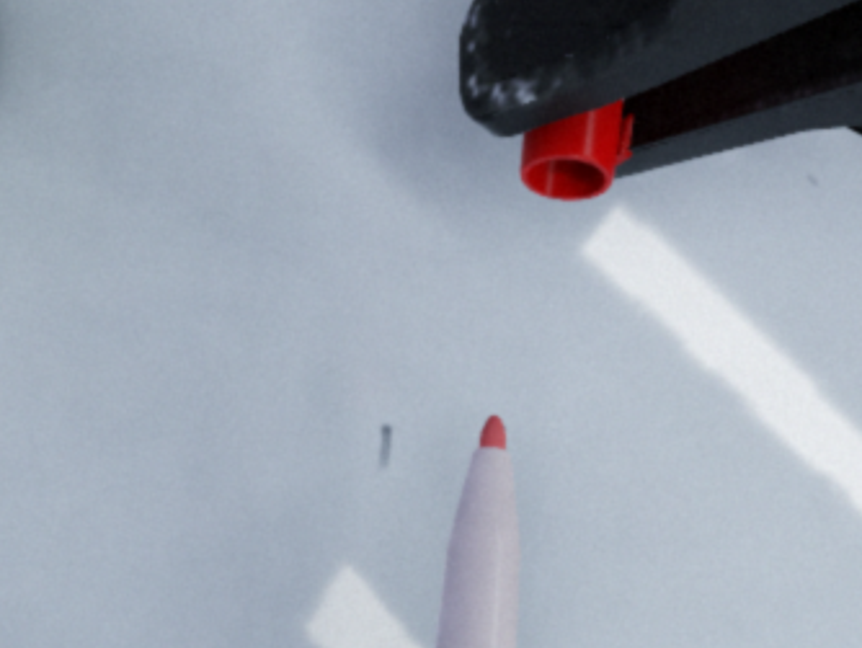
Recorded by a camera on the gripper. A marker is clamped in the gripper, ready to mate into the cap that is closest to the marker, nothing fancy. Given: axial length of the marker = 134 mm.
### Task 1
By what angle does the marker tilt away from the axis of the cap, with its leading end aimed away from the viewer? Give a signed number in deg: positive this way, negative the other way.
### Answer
3
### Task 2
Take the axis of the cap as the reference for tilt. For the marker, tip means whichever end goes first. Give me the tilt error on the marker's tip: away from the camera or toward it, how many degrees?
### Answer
Away from the camera, 3°
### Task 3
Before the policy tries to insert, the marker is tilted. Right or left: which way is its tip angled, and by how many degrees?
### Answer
Left, 2 degrees
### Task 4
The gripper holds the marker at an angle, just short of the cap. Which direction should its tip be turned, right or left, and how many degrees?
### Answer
Right, 2 degrees
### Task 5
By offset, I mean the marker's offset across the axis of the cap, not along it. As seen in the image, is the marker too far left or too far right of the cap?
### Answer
Too far left
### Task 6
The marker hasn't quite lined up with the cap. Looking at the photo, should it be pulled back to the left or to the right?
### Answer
It should be pulled back to the right.
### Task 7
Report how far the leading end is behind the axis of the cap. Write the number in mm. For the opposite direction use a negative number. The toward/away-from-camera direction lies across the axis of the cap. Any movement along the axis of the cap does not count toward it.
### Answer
0.2
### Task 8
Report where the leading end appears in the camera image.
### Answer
(495, 416)
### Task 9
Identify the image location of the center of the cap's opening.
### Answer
(566, 178)
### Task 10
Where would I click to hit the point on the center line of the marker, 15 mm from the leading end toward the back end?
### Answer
(483, 548)
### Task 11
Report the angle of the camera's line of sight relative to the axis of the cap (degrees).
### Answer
63
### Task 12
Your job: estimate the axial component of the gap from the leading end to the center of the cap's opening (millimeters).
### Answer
27.8
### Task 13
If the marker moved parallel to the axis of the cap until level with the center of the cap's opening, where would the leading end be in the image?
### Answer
(522, 176)
